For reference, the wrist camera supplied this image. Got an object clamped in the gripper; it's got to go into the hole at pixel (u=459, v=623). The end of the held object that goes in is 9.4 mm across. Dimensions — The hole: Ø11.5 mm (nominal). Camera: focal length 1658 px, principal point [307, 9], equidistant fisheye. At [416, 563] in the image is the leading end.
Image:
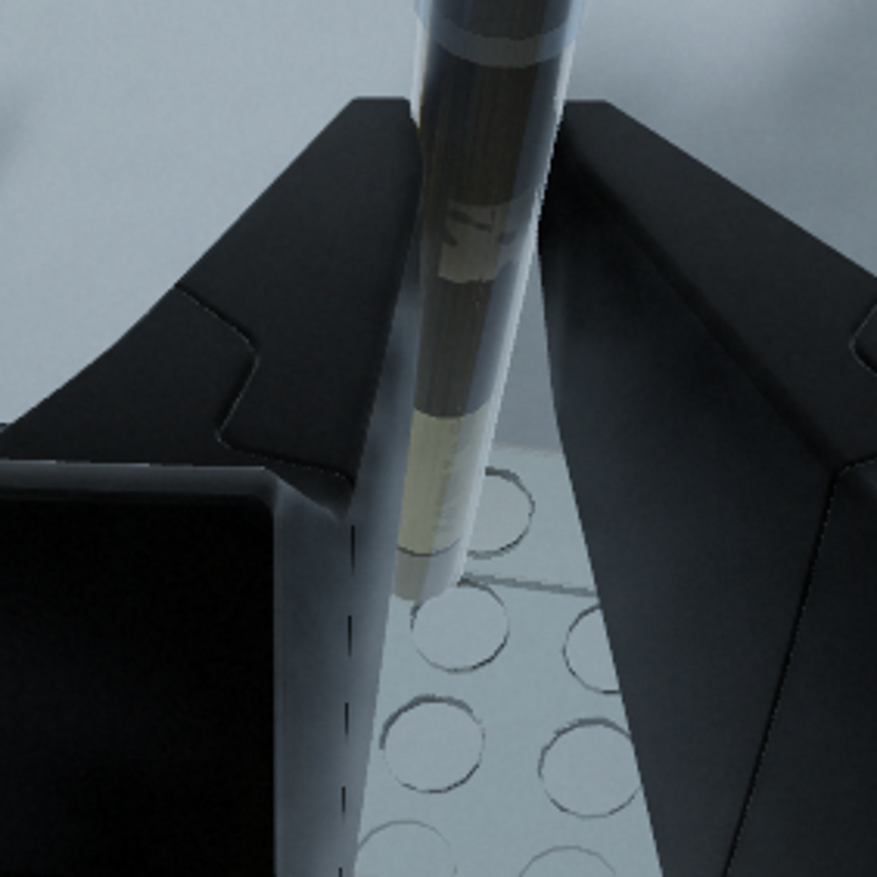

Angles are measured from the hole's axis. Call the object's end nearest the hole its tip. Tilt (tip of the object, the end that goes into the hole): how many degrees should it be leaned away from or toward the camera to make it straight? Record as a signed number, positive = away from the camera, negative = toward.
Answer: -4°
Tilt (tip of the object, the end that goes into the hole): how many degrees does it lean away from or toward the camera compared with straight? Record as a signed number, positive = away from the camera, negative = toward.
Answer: 4°
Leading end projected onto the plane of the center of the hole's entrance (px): [447, 668]
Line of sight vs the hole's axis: 22 degrees
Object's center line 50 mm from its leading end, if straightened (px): [340, 307]
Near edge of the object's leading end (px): [427, 606]
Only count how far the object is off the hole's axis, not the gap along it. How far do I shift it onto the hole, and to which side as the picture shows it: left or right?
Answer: 2.8 mm to the right
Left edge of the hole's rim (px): [411, 636]
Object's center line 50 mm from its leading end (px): [455, 315]
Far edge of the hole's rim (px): [447, 581]
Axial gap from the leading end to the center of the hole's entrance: 32.2 mm
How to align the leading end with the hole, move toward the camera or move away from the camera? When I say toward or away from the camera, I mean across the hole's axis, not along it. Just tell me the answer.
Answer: Away
